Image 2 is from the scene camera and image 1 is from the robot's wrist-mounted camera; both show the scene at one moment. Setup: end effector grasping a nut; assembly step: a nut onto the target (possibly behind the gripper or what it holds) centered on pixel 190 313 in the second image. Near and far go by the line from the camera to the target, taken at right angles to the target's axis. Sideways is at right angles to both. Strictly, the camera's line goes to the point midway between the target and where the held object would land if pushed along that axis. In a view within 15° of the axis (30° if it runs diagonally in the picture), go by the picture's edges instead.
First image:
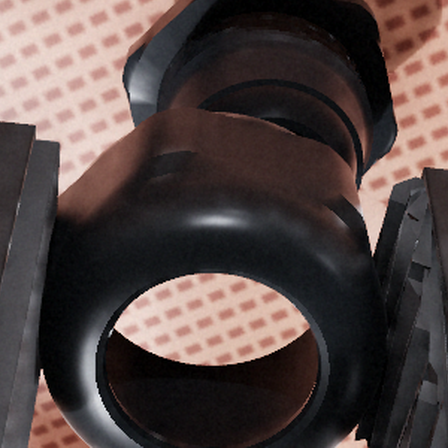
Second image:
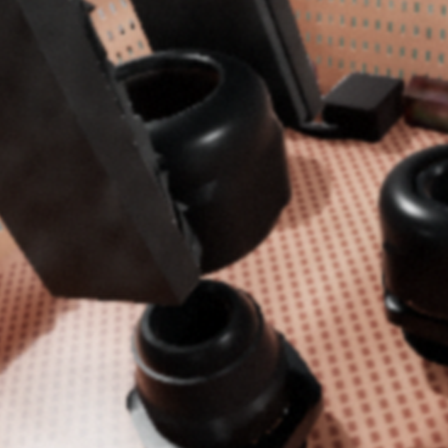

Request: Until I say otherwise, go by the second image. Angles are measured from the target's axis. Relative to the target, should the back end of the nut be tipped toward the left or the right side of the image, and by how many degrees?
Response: Toward the left side, 1.7 degrees
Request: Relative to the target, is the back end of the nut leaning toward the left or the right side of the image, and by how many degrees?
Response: Toward the right side, 1.7 degrees
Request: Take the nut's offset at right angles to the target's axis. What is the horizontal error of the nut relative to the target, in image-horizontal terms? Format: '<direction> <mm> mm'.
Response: right 4.5 mm
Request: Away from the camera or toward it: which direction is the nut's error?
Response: Away from the camera.
